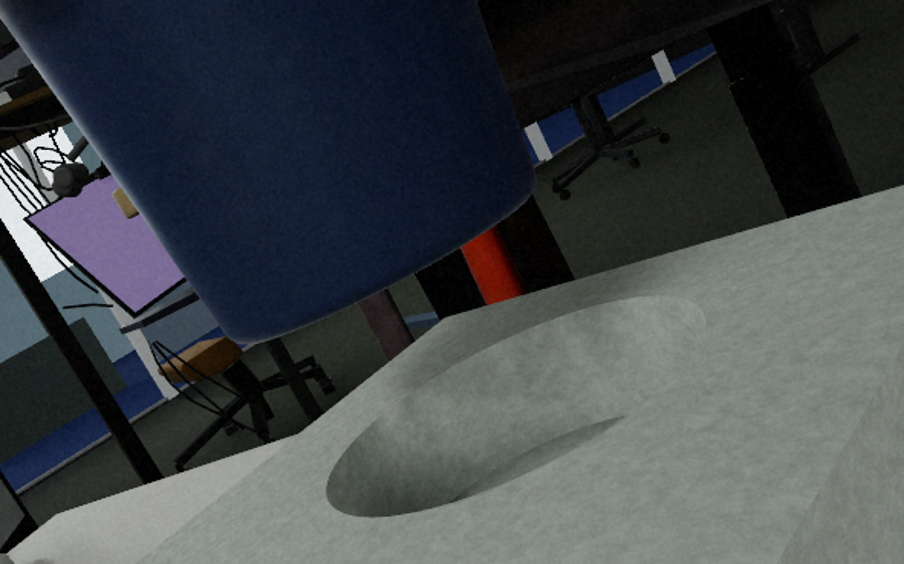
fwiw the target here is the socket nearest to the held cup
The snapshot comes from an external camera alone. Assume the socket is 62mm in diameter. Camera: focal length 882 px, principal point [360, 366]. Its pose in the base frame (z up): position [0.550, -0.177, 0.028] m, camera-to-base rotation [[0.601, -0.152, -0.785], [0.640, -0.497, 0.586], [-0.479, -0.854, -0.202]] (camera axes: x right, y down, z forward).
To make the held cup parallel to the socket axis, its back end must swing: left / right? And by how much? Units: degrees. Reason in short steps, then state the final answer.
Leading end at [384, 266]
30 mm back along its center line: [299, 101]
If it were straight, that would be at [295, 103]
The difference has a component of 3.4 px right
At about 6.25 px/mm, that's 3.4 / 6.25 = 0.5 mm
Its back end leans asin(0.5 / 30) = 1° that way, so its leading end points left
So: 1° left
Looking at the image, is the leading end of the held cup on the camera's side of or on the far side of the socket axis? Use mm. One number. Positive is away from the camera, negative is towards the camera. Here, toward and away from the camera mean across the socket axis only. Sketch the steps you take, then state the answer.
Leading end at [384, 266], socket at [503, 396]
Gap along the axis ≈ 24.1 mm
Pushed straight in, it lands at [450, 389]
Its miss has a component of 30.8 px away from the camera
Scale that way ≈ 1.76 px/mm
Offset = 30.8 / 1.76 = 17.5 mm
So: 17.5
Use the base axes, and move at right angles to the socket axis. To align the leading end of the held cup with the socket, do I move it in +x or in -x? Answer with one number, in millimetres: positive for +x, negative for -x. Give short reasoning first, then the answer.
Move right ≈ 6.9 mm, along [0.68, 0.74, 0.00]
Move away from the camera ≈ -17.5 mm, along [-0.74, 0.68, 0.00]
x: 6.9 × 0.68 + -17.5 × -0.74 = 17.6 mm
So: 17.6
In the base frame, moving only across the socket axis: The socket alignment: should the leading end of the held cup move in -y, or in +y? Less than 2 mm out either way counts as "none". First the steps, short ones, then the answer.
Move right ≈ 6.9 mm, along [0.68, 0.74, 0.00]
Move away from the camera ≈ -17.5 mm, along [-0.74, 0.68, 0.00]
y: 6.9 × 0.74 + -17.5 × 0.68 = -6.8 mm
So: -y
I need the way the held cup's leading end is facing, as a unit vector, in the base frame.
[-0.01, -0.02, -1.00]
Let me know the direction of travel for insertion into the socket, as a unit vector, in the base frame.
[0.00, 0.00, -1.00]
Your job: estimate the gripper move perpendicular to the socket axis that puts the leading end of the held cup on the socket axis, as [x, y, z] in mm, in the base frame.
[17.5, -6.7, 0.0]
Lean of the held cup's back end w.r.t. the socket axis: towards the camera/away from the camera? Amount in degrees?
0°
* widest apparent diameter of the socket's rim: 419 px
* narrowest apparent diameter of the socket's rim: 130 px
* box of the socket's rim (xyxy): [326, 296, 704, 517]
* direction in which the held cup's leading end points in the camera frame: [0.46, 0.86, 0.20]
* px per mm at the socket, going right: 6.6
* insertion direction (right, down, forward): [0.48, 0.85, 0.20]
